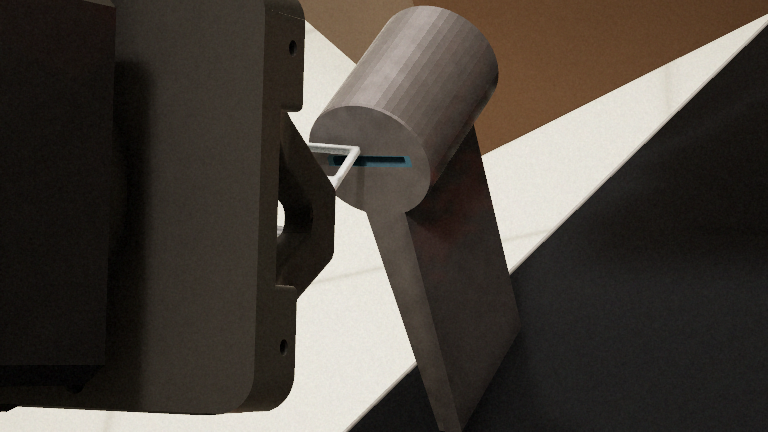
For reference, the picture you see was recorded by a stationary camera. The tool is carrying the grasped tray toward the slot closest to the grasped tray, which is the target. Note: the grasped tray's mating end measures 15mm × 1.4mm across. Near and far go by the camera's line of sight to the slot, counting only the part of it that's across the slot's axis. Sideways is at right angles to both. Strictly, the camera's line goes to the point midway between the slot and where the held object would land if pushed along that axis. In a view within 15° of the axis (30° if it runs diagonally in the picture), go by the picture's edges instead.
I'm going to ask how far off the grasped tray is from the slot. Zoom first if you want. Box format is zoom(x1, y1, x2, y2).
zoom(240, 40, 530, 330)
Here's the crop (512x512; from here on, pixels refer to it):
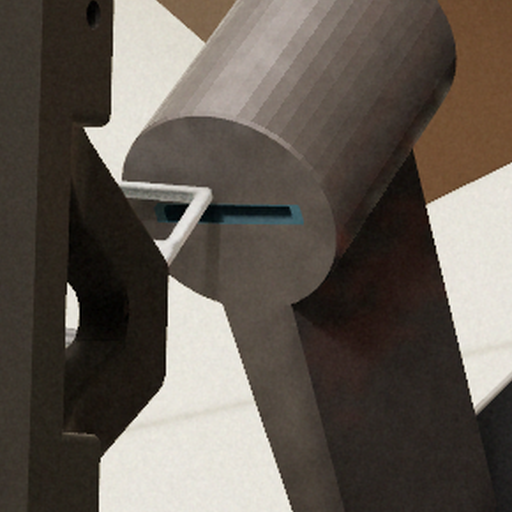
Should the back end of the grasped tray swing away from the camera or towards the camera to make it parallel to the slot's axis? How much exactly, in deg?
towards, 1°
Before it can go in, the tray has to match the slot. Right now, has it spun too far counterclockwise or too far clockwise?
clockwise
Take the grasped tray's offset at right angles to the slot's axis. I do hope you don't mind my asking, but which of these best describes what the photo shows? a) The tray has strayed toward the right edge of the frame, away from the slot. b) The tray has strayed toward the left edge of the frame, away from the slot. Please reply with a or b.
b
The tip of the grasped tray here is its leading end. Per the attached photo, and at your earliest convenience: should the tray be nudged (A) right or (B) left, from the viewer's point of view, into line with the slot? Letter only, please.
A
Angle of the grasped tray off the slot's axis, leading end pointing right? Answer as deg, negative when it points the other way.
-1
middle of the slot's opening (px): [228, 213]
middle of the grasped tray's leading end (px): [153, 186]
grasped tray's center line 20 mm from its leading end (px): [81, 293]
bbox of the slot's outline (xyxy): [162, 204, 294, 223]
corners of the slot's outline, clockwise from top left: [162, 204], [289, 206], [294, 223], [167, 221]
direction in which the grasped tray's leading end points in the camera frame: [0.37, -0.60, 0.71]
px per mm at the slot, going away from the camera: 6.6
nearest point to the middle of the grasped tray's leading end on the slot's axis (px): [220, 224]
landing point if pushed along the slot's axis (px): [161, 176]
